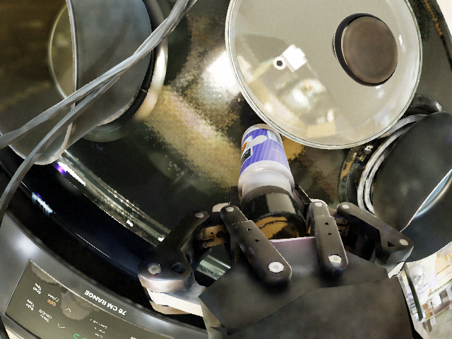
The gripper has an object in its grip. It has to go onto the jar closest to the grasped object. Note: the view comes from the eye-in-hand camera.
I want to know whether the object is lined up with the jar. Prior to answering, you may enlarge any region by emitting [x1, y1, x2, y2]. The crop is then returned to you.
[210, 140, 330, 260]
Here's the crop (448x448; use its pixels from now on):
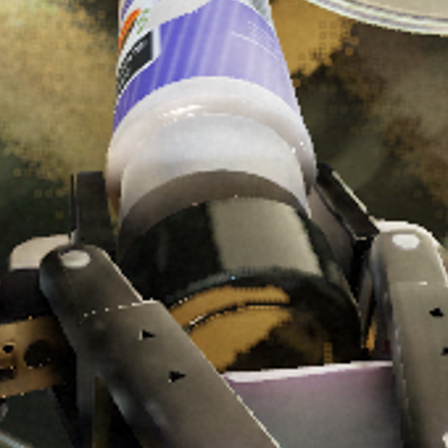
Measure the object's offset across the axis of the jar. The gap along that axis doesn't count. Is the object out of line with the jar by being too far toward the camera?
No
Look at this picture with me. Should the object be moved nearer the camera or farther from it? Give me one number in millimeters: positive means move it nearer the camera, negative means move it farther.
+6.4 mm
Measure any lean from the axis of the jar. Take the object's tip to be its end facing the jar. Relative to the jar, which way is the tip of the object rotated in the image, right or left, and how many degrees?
Left, 7.2 degrees
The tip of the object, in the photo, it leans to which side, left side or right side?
left
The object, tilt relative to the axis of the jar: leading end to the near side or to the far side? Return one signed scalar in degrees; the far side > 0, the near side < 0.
4.8
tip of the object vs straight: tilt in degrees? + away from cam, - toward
+4.8°
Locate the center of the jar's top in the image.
(216, 248)
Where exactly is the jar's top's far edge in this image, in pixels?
(220, 313)
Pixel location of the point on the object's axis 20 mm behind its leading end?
(243, 365)
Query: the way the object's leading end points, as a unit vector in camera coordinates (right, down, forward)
[0.00, -0.47, 0.88]
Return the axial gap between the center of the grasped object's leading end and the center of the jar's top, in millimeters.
5.2 mm
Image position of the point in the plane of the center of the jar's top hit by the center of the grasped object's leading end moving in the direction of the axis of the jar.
(223, 270)
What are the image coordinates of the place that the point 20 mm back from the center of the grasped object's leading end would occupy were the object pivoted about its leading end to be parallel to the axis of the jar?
(229, 373)
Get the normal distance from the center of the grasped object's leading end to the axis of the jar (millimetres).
6.5 mm
